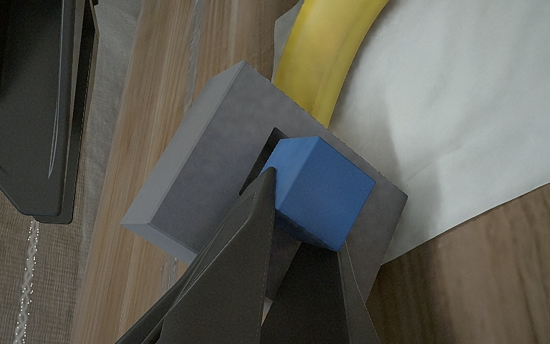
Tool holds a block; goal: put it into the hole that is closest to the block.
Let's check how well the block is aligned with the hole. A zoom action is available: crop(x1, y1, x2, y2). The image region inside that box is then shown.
crop(160, 60, 400, 300)
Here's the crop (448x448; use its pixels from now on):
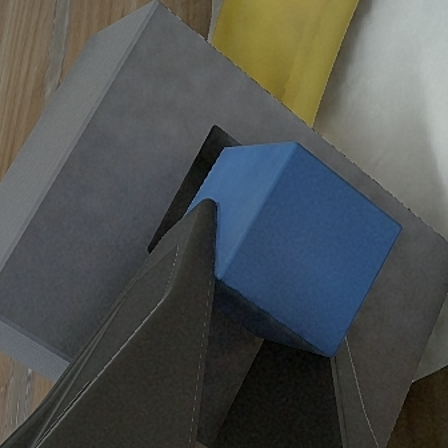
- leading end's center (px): (241, 243)
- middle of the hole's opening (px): (237, 227)
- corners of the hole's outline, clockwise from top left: (214, 123), (318, 205), (260, 330), (145, 250)
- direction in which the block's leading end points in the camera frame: [-0.44, -0.02, 0.90]
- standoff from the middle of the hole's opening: 0.0022 m
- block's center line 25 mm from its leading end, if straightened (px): (325, 234)
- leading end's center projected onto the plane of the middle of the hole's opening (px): (235, 244)
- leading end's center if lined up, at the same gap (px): (243, 226)
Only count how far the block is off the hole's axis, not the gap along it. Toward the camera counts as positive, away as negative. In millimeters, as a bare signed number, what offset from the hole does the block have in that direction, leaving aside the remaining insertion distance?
0.9
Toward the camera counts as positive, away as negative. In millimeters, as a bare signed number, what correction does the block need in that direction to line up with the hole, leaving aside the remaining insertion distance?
-0.9
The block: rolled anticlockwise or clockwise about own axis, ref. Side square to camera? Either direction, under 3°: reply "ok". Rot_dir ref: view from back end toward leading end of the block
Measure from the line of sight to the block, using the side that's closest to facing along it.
clockwise
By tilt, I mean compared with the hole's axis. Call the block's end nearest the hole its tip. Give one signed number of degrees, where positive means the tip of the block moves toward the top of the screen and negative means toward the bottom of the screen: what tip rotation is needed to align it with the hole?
-6
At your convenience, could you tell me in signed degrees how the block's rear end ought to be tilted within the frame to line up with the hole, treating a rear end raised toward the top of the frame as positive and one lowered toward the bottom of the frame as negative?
+6°
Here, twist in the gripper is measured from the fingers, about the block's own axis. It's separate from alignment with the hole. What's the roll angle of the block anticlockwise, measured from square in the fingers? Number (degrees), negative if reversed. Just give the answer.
-1
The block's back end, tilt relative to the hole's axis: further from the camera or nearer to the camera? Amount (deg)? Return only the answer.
nearer, 6°
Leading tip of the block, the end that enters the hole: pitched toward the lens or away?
Away
